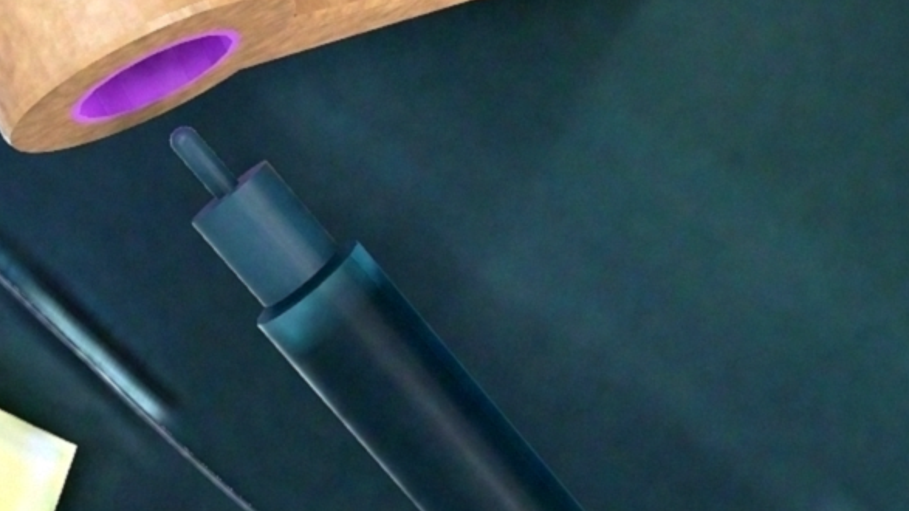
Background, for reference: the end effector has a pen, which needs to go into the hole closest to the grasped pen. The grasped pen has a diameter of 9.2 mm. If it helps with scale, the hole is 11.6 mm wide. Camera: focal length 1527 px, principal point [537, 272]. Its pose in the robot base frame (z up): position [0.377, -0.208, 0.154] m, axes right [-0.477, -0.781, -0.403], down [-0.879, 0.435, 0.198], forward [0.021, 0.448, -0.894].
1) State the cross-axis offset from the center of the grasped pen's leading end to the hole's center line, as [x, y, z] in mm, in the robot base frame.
[0.0, 0.7, -1.9]

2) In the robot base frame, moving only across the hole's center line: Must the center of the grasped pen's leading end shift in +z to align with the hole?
No

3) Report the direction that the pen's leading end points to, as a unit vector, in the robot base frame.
[0.95, 0.03, 0.32]

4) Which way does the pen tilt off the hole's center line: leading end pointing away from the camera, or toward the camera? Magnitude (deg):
Toward, 14°

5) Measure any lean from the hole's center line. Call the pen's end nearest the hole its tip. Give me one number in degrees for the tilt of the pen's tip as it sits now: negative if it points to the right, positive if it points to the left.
+13°

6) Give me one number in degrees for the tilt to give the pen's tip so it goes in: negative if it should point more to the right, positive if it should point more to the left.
-13°

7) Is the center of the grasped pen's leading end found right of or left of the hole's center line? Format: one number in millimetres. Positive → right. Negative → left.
-1

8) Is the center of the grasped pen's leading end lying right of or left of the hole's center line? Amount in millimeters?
Left, 1 mm

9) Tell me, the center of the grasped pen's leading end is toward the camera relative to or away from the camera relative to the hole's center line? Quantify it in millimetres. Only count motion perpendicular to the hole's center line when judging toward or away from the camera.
Toward, 2 mm

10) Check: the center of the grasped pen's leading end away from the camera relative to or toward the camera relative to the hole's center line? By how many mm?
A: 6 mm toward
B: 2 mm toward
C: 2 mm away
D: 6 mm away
B
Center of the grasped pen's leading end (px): [175, 129]
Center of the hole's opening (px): [156, 77]
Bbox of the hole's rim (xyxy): [79, 35, 232, 117]
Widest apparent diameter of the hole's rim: 169 px
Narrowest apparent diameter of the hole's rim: 42 px
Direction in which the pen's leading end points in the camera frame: [-0.61, -0.75, -0.26]
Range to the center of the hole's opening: 11.1 cm
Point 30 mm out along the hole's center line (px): [360, 454]
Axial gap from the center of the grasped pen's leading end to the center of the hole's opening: 4 mm
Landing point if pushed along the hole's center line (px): [145, 74]
